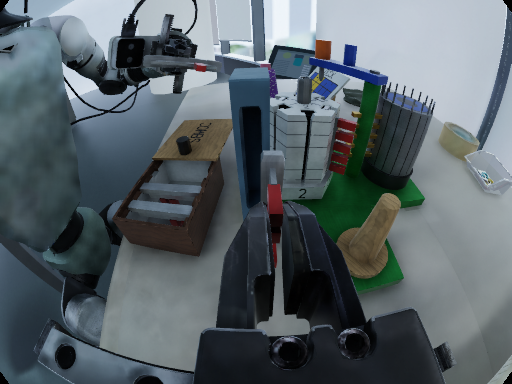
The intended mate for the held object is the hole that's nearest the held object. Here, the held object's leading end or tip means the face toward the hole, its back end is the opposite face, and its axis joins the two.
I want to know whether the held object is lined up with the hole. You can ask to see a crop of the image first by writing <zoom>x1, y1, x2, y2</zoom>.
<zoom>110, 70, 320, 280</zoom>
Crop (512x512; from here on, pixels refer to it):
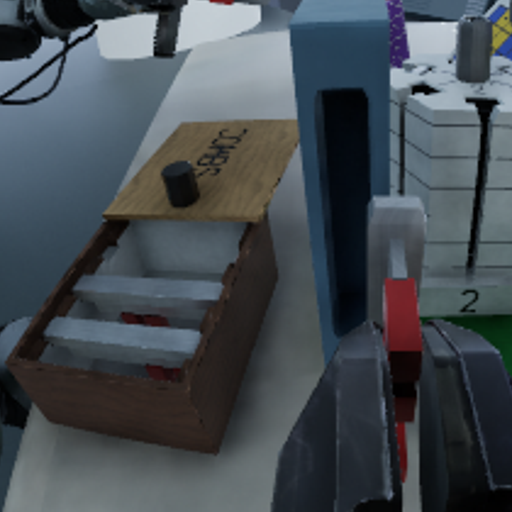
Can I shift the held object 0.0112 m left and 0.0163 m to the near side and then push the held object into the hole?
Yes. It's already straight, so go ahead.
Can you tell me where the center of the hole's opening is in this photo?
(347, 234)
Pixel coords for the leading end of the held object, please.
(390, 325)
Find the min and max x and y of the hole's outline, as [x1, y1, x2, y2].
[312, 88, 373, 338]
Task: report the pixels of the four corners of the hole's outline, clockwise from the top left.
(312, 89), (368, 88), (373, 337), (333, 338)
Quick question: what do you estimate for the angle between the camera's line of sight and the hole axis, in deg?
36.6 degrees
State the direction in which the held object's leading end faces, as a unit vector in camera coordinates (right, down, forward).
[0.00, -0.69, 0.72]
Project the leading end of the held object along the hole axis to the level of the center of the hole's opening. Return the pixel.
(388, 279)
